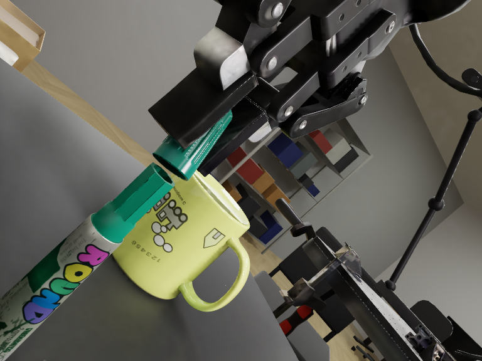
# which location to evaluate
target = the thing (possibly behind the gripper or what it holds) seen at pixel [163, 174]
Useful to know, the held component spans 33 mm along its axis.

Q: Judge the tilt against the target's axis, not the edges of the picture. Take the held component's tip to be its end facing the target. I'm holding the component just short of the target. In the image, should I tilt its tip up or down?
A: Up

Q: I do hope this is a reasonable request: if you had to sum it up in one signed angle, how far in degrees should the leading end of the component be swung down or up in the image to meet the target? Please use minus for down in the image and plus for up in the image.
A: +7.7°

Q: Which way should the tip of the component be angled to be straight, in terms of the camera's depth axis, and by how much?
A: Away from the camera, 20.9°

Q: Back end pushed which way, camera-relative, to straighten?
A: Toward the camera.

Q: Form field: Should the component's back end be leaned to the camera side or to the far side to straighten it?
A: The back end should be leaned 20.9° to the camera side.
